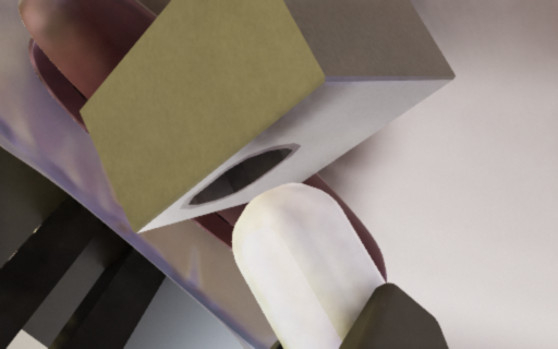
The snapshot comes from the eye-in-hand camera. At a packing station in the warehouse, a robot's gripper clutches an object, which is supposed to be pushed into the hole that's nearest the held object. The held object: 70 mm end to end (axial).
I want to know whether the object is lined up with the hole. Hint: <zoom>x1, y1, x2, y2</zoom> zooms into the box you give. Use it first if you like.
<zoom>100, 9, 440, 349</zoom>
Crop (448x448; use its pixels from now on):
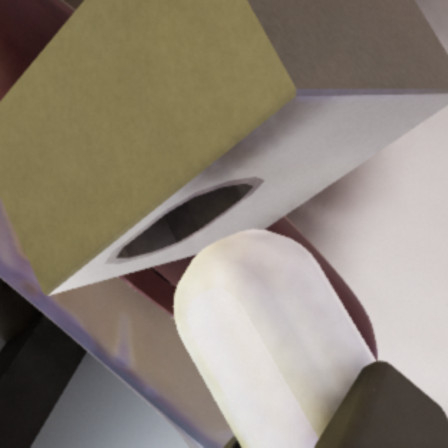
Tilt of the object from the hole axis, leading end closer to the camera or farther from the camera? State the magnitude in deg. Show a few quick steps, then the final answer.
If it were straight, the object would be seen about 80° from end-on
It's seen about 83° from end-on
Its tail end leans 83 - 80 = 3° farther from the camera, so its leading end points closer to the camera
Answer: Closer, 3°
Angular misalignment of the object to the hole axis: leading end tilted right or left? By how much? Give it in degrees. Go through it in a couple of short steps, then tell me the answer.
Leading end at x=216, y=243
20 mm back along its center line: x=282, y=358
If it were straight, that would be at x=276, y=362
The difference has a component of 7.4 px right
At about 6.72 px/mm, that's 7.4 / 6.72 = 1.1 mm
Its tail end leans asin(1.1 / 20) = 3° that way, so its leading end points left
Answer: Left, 3°
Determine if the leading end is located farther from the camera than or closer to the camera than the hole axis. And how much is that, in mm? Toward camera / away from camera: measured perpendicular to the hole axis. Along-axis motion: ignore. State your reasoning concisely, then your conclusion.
Leading end at x=216, y=243, hole at x=184, y=222
Gap along the axis ≈ 7.9 mm
Pushed straight in, it lands at x=193, y=198
Its miss has a component of 17.1 px closer to the camera
Scale that way ≈ 1.4 px/mm
Offset = 17.1 / 1.4 = 12.2 mm
Answer: Closer, 12.2 mm
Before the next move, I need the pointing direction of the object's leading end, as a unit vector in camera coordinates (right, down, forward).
[-0.50, -0.86, 0.13]
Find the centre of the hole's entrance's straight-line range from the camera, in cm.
12.6 cm
